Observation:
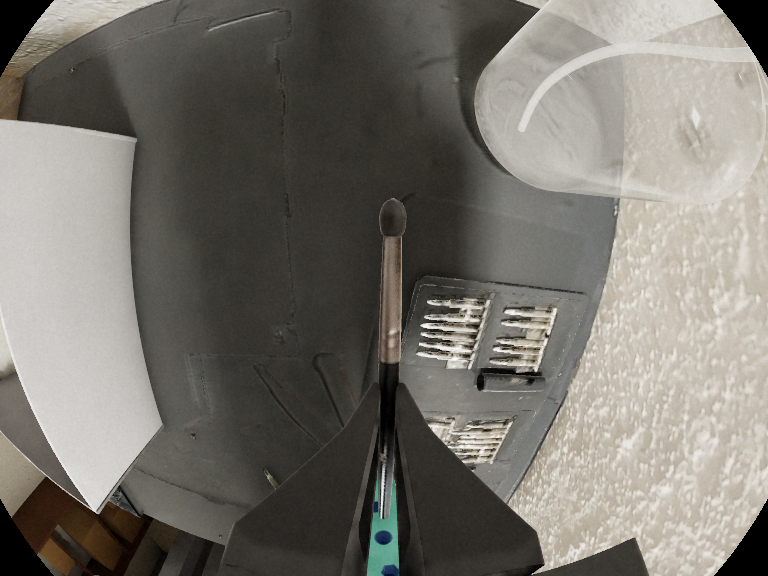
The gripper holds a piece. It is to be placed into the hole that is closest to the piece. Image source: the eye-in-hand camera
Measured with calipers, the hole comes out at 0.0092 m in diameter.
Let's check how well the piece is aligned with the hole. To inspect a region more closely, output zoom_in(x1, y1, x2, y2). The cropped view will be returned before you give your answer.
zoom_in(330, 476, 430, 576)
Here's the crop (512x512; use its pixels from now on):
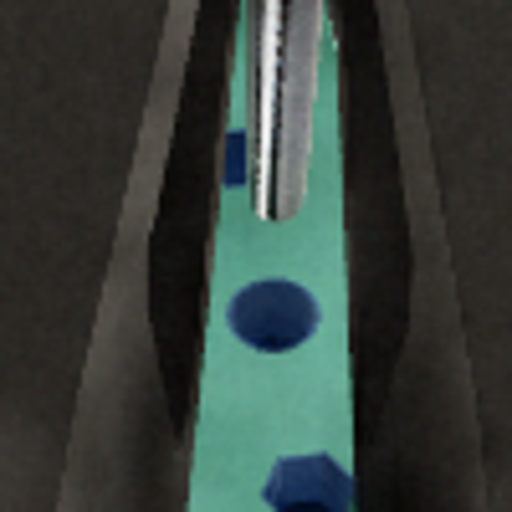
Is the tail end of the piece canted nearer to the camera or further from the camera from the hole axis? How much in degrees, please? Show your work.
Leading end at [275, 211]
30 mm back along its center line: [282, 44]
If it were straight, that would be at [280, 49]
The difference has a component of 4.4 px further from the camera
At about 8.44 px/mm, that's 4.4 / 8.44 = 0.5 mm
Its tail end leans asin(0.5 / 30) = 1° that way, so its leading end points nearer to the camera
Final answer: further, 1°
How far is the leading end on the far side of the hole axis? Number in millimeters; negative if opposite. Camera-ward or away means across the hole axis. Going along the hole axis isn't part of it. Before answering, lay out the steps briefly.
Leading end at [275, 211], hole at [273, 314]
Gap along the axis ≈ 20.4 mm
Pushed straight in, it lands at [273, 296]
Its miss has a component of 18.0 px further from the camera
Scale that way ≈ 7.29 px/mm
Offset = 18.0 / 7.29 = 2.5 mm
Final answer: 2.5
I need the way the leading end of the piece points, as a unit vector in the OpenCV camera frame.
[-0.02, 0.97, 0.25]
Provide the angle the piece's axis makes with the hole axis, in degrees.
1°
